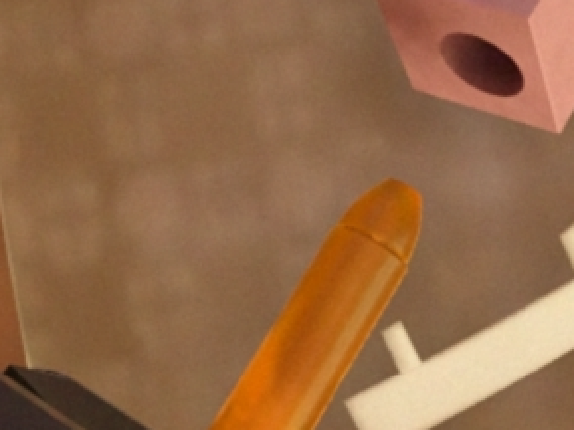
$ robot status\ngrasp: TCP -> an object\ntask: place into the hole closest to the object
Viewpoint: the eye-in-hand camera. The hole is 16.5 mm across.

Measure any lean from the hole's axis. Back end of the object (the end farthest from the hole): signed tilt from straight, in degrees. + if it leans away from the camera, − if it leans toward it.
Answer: 5°

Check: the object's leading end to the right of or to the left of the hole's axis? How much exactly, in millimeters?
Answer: Right, 0.4 mm

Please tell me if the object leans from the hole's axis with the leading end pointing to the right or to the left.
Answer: Left

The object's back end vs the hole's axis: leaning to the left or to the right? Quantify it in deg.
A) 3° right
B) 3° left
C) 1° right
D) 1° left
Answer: A

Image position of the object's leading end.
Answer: [403, 188]

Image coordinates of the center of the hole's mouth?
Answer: [481, 65]

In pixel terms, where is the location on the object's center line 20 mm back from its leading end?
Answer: [342, 294]

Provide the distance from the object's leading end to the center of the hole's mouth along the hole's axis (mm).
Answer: 27.1 mm

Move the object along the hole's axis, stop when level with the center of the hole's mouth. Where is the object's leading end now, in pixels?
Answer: [483, 66]

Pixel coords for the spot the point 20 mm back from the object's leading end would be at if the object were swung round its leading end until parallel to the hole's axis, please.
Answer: [337, 288]
